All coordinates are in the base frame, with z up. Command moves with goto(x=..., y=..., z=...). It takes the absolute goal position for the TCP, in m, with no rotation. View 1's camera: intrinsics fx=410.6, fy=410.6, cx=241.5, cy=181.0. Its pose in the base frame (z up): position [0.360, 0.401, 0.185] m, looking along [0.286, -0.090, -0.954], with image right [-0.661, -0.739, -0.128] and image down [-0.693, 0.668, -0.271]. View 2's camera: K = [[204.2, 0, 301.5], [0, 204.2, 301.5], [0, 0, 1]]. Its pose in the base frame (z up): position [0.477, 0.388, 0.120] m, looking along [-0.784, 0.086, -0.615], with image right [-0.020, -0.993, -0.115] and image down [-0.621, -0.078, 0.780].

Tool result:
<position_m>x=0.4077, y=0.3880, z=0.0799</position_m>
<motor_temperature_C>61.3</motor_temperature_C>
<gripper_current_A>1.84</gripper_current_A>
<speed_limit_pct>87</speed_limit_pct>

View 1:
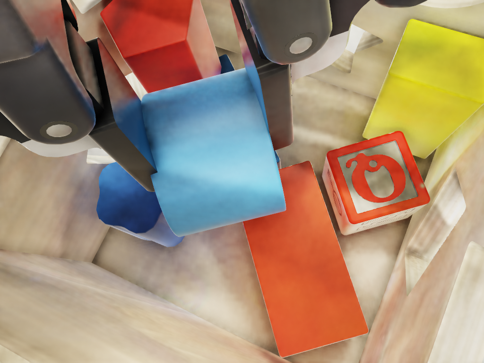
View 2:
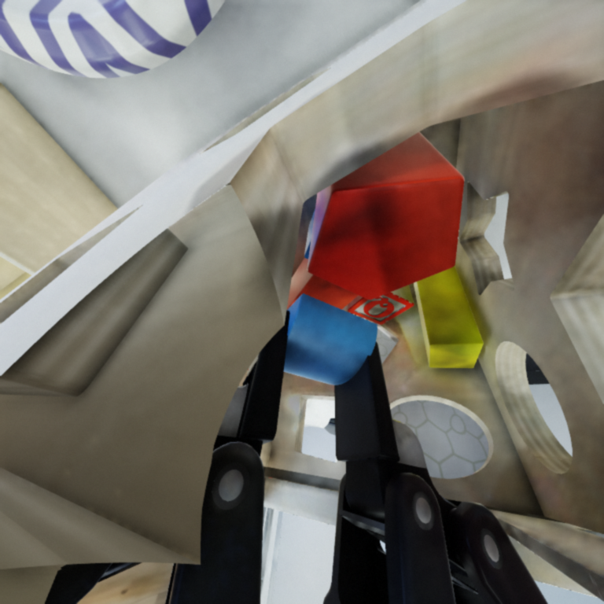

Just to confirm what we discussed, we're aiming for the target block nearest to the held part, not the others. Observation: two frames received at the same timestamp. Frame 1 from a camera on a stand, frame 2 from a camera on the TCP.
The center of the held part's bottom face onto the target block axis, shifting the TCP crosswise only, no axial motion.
goto(x=0.3747, y=0.3885, z=0.0799)
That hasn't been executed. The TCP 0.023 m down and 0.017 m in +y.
goto(x=0.4077, y=0.4050, z=0.0569)
